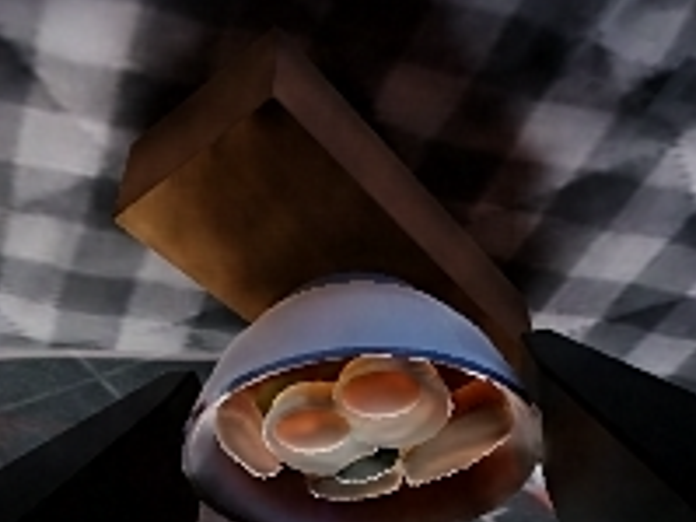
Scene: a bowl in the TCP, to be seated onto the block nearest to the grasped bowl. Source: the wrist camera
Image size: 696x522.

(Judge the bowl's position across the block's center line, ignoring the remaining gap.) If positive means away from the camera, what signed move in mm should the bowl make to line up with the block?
-3 mm
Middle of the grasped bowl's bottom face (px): [353, 325]
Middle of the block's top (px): [352, 304]
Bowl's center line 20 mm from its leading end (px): [362, 461]
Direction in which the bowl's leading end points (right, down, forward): [-0.03, -0.66, 0.75]
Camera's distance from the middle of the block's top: 11.5 cm
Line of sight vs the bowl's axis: 52 degrees
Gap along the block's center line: 1 mm
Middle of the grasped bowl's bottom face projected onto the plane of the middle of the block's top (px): [353, 318]
